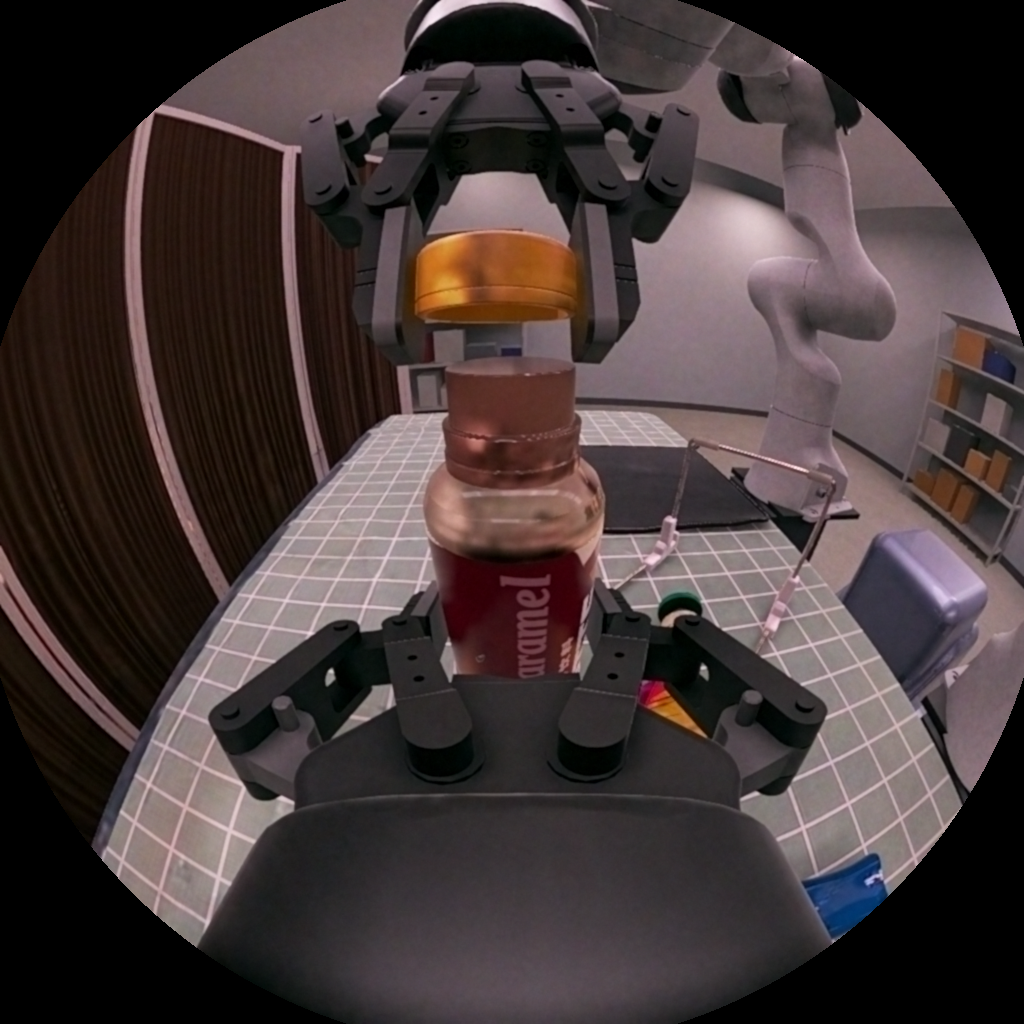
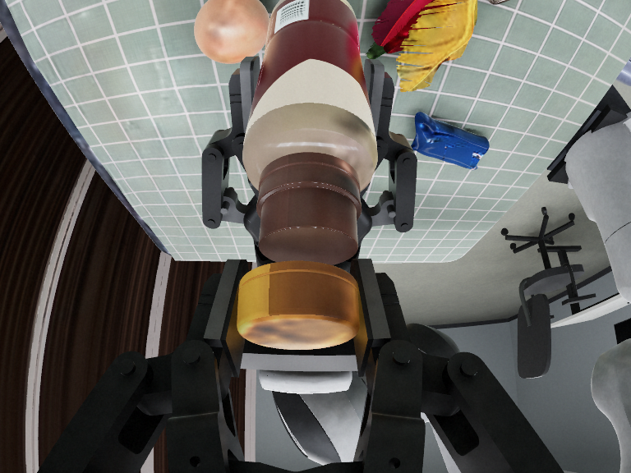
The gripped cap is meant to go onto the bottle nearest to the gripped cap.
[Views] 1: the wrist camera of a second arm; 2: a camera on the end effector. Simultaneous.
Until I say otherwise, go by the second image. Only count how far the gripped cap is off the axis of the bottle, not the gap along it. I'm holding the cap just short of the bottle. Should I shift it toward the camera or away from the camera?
I should shift it toward the camera.
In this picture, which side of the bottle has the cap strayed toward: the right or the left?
It has strayed toward the left.
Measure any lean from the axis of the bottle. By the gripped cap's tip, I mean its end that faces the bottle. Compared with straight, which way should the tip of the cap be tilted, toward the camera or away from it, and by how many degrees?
Toward the camera, 8°
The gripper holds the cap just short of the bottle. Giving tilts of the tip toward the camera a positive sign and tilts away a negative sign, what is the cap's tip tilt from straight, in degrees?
-8°
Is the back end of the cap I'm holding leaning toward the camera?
Yes.
